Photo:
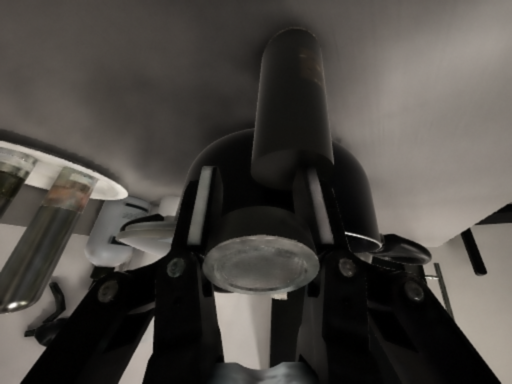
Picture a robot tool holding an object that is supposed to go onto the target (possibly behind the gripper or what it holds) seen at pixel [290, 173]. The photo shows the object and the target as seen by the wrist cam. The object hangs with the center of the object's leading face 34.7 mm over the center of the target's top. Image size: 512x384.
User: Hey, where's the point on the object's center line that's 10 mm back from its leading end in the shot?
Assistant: (260, 265)
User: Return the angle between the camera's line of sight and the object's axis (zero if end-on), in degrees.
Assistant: 55 deg
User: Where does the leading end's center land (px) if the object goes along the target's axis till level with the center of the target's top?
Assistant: (265, 168)
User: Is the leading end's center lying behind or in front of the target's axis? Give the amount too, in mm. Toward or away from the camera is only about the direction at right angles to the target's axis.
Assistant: In front, 5 mm
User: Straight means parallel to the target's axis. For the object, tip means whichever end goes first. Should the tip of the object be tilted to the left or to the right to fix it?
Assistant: The tip should be tilted to the right.
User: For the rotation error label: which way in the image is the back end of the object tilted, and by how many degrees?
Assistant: Right, 6°
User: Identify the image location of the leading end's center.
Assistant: (259, 241)
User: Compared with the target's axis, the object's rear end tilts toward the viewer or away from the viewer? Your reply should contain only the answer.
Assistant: Toward
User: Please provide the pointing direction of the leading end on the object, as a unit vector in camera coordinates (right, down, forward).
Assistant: [0.01, -0.64, 0.77]
